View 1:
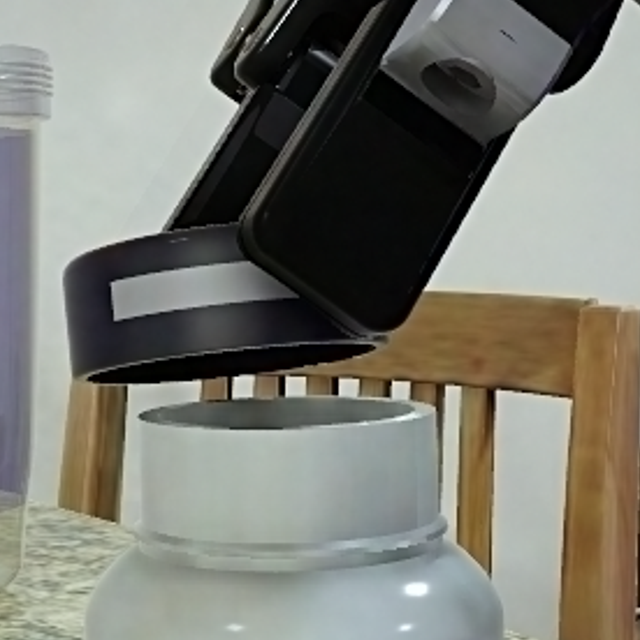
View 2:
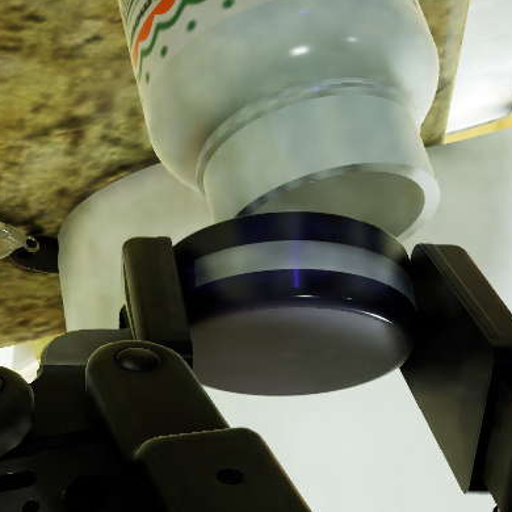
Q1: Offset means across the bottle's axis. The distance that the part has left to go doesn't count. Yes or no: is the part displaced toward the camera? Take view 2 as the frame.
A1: No
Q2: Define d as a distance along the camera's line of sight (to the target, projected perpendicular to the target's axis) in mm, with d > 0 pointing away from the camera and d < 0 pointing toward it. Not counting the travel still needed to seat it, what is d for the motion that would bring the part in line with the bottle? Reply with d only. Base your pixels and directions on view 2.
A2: -0.8
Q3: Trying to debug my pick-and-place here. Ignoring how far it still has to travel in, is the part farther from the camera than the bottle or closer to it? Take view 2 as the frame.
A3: Farther
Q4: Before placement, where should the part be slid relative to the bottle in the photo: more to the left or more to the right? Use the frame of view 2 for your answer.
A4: It should be slid more to the right.
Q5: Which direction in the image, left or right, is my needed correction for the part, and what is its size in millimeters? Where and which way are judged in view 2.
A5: Right, 9.3 mm
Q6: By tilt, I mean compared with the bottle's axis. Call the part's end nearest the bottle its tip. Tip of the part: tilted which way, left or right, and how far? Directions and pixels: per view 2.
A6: 11° to the right
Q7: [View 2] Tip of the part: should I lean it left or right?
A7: Left.
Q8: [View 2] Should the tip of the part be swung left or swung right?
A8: It should be swung left.
